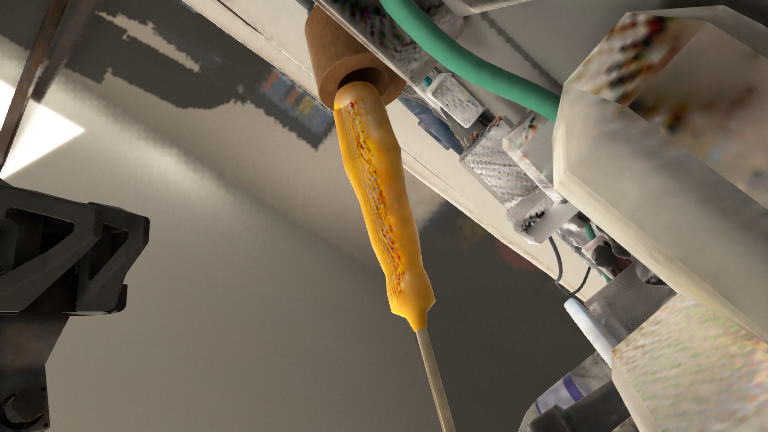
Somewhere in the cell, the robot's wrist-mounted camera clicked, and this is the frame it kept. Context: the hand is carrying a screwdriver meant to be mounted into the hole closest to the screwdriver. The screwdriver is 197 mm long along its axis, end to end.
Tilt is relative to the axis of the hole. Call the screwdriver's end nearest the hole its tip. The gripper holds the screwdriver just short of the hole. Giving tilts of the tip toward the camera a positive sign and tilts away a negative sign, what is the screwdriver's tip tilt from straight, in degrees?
-4.1°

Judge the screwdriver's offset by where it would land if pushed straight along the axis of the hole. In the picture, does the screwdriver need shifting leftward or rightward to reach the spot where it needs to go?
It needs shifting rightward.
